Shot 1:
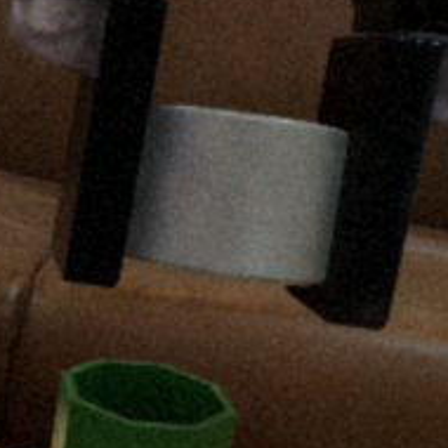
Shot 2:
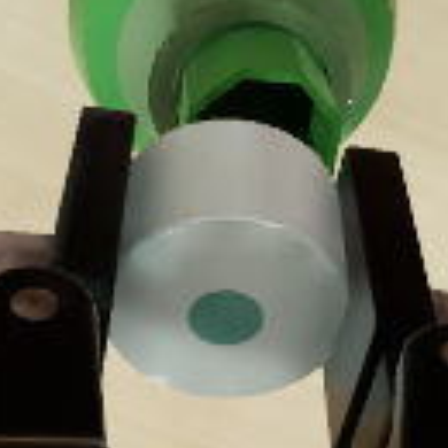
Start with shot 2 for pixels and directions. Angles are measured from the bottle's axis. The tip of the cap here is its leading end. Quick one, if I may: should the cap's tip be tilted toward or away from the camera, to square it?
Away
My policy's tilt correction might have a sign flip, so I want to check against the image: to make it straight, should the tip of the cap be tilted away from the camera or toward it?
The tip should be tilted away from the camera.
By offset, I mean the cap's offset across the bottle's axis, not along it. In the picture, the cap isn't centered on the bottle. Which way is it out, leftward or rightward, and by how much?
Leftward, 7 mm
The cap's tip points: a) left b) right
b
